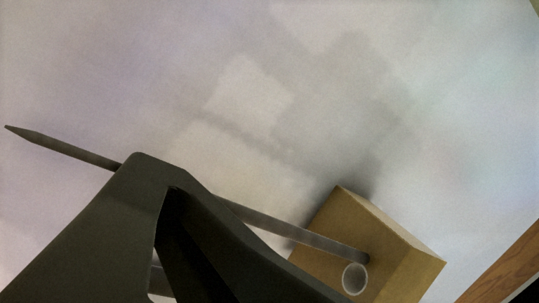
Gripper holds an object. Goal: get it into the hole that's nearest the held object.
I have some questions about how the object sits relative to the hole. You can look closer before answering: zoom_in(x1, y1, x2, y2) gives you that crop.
zoom_in(300, 183, 420, 303)
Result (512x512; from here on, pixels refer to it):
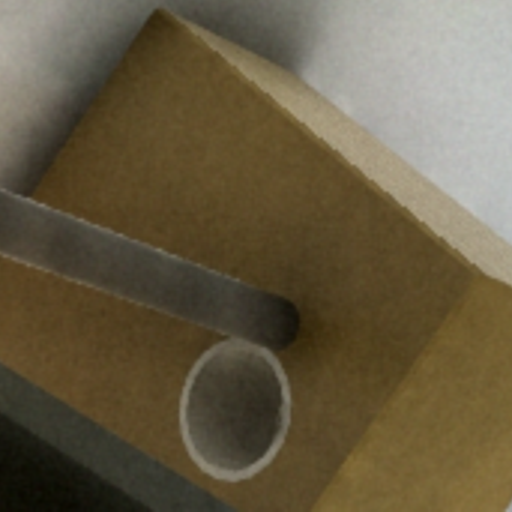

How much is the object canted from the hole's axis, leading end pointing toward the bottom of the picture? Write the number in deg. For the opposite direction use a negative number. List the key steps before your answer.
Leading end at (277, 324)
20 mm back along its center line: (115, 264)
If it were straight, that would be at (111, 262)
The difference has a component of 0.7 px toward the bottom of the picture
At about 13.57 px/mm, that's 0.7 / 13.57 = 0.1 mm
Its back end leans asin(0.1 / 20) = 0° that way
Final answer: 0

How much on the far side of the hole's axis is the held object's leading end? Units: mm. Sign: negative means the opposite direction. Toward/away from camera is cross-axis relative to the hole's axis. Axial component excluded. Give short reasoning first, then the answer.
Leading end at (277, 324), hole at (233, 408)
Gap along the axis ≈ 0.5 mm
Pushed straight in, it lands at (281, 325)
Its miss has a component of 23.8 px to the near side
Scale that way ≈ 9.91 px/mm
Offset = 23.8 / 9.91 = 2.4 mm
Final answer: -2.4

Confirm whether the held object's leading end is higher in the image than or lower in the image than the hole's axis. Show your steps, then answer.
Leading end at (277, 324), hole at (233, 408)
Gap along the axis ≈ 0.5 mm
Pushed straight in, it lands at (281, 325)
Its miss has a component of 94.1 px toward the top of the picture
Scale that way ≈ 12.52 px/mm
Offset = 94.1 / 12.52 = 7.5 mm
Final answer: higher

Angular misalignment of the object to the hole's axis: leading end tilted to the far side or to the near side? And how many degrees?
1 degree to the far side
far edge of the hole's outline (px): (189, 391)
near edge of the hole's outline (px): (280, 426)
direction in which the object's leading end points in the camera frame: [0.74, 0.38, 0.55]
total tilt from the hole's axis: 1 degree
